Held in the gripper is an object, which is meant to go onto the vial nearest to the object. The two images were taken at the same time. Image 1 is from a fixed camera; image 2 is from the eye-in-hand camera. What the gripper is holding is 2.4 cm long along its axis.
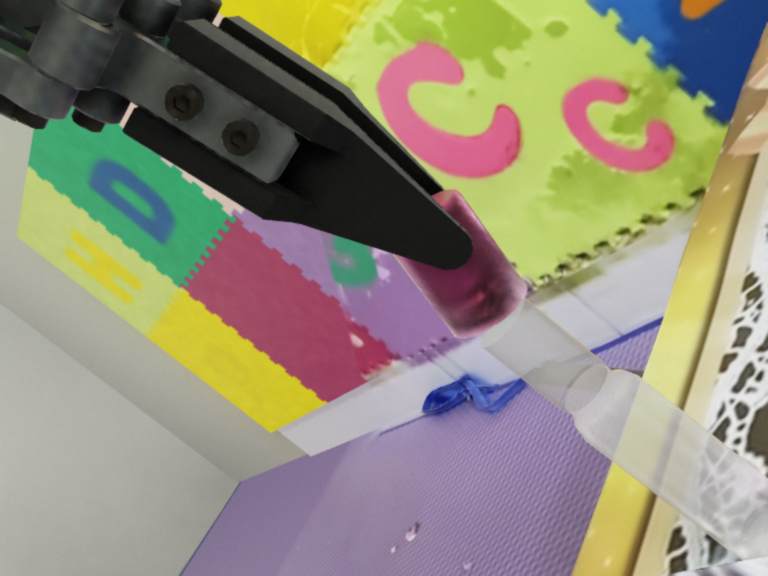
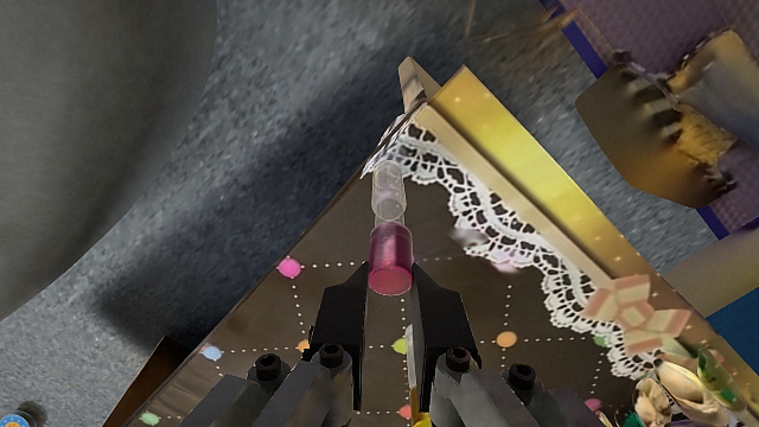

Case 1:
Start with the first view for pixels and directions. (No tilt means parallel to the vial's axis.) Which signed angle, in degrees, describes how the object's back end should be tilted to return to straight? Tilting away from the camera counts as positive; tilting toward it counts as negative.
+4.7°
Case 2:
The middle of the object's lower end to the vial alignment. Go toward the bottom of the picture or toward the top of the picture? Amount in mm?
0 mm
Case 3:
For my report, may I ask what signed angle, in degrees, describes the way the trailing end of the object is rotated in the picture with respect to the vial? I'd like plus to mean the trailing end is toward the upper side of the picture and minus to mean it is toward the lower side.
+14.1°
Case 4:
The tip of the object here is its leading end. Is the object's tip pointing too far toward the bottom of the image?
Yes
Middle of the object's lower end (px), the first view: (489, 310)
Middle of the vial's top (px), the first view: (502, 321)
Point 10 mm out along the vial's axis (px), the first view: (462, 289)
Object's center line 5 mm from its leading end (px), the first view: (475, 290)
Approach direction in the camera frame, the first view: [0.77, 0.61, 0.17]
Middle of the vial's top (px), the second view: (390, 233)
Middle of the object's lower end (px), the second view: (390, 237)
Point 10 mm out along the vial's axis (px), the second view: (390, 245)
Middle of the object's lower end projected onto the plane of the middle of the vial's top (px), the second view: (390, 233)
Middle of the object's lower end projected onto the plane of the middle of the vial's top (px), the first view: (502, 320)
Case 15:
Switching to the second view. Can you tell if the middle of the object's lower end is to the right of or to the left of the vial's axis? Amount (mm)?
0 mm
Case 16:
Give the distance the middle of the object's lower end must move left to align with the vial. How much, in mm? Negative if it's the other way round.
0
